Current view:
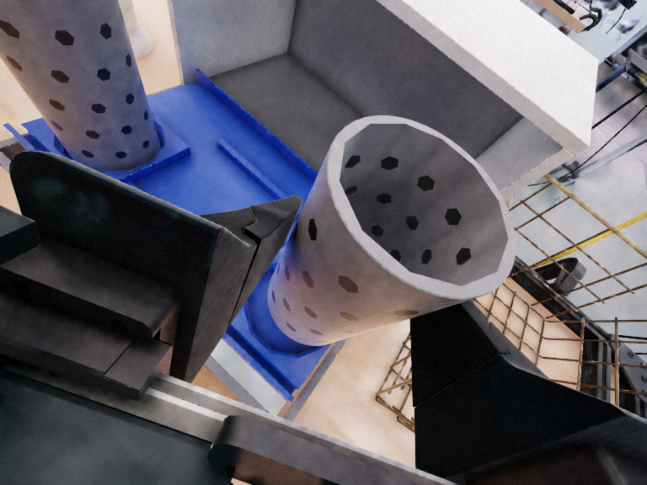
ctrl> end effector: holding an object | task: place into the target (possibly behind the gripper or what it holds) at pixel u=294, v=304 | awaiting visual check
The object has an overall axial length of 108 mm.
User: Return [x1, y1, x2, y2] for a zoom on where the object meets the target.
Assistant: [210, 110, 540, 440]
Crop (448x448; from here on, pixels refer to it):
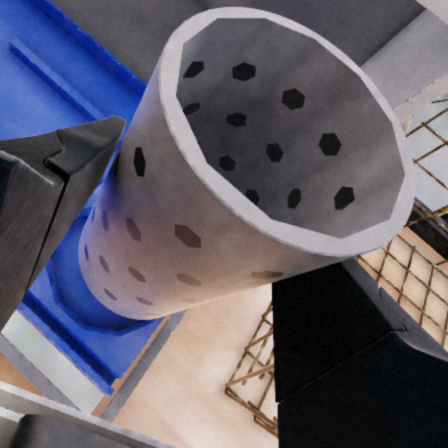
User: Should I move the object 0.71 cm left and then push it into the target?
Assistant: Yes. It's already straight, so go ahead.
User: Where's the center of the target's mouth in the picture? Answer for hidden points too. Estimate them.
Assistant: (115, 264)
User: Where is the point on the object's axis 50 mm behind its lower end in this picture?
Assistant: (184, 213)
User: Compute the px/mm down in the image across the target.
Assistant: 2.0
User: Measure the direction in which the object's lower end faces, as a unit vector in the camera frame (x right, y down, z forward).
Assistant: [-0.31, 0.43, 0.84]
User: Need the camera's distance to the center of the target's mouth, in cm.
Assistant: 18.5 cm
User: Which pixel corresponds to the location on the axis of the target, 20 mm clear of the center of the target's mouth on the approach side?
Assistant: (124, 254)
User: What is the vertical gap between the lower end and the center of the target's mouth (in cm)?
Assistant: 2.43 cm
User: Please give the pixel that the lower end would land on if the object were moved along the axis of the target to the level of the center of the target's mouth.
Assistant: (129, 264)
